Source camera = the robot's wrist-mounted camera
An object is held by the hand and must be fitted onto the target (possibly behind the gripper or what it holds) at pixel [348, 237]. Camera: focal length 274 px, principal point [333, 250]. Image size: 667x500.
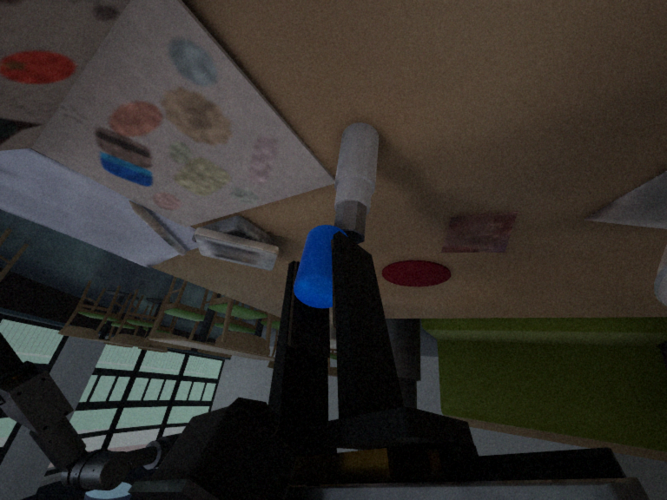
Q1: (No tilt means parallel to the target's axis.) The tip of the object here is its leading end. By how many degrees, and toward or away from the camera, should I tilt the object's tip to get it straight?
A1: 21 degrees, toward the camera.

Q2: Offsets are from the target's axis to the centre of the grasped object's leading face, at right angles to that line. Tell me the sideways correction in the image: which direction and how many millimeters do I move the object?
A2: Right, 11.3 mm

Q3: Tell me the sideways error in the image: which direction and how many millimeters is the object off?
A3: Left, 11.3 mm

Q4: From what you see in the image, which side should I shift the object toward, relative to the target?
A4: The right
